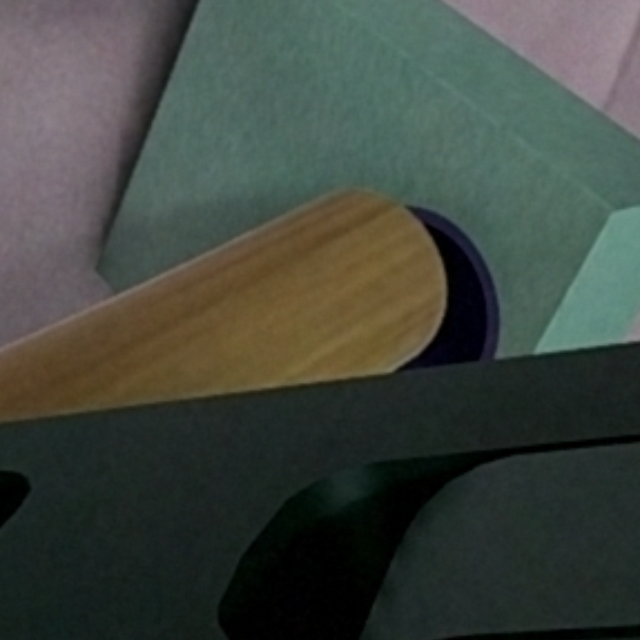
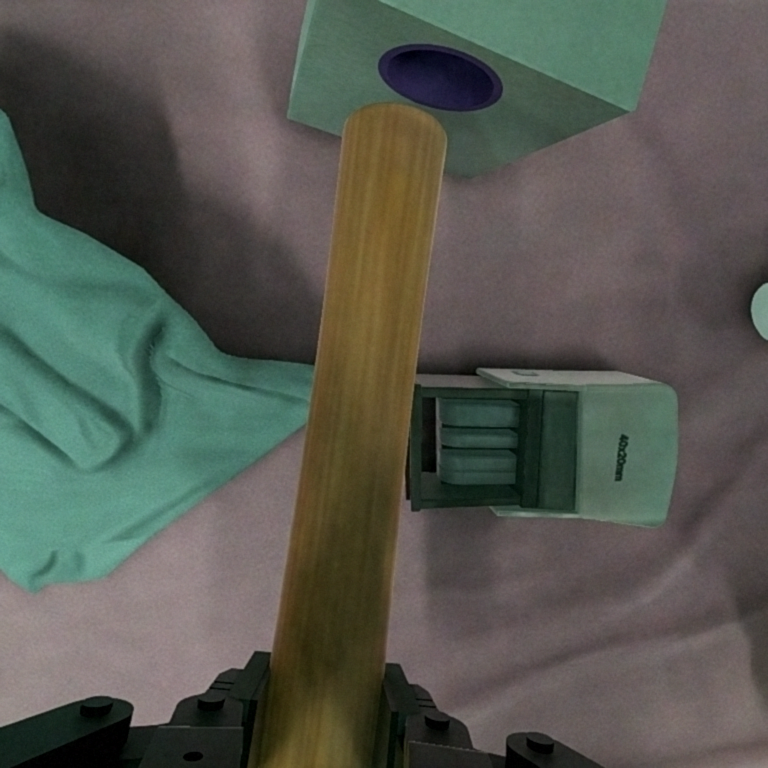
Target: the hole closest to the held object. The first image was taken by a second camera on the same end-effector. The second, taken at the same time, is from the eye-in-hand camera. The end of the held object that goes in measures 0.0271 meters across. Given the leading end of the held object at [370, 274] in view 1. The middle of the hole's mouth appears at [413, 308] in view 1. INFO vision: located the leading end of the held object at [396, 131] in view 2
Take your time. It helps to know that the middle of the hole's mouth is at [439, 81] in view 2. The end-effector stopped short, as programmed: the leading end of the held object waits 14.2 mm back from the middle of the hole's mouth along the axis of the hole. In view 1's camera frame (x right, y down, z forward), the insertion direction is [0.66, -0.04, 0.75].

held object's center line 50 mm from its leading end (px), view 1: [159, 396]
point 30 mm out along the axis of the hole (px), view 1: [284, 343]
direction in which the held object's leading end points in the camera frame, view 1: [0.52, -0.18, 0.84]
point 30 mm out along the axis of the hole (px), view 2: [413, 201]
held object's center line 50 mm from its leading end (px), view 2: [371, 321]
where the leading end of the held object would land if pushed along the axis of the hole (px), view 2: [408, 72]
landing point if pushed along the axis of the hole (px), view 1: [427, 260]

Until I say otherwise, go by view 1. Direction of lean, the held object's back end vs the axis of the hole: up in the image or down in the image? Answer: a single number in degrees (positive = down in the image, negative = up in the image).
+10

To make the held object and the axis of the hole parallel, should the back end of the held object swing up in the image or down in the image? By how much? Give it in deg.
up, 10°

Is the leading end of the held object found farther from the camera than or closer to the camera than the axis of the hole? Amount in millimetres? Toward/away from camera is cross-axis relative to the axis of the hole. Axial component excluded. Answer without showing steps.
closer, 5.1 mm

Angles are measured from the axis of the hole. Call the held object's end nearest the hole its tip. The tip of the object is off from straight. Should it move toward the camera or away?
toward

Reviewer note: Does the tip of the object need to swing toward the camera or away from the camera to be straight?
The tip needs to swing 7° toward the camera.

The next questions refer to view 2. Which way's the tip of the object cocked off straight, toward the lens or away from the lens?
Away

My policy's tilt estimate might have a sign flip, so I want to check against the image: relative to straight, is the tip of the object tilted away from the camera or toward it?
The tip is tilted away from the camera.
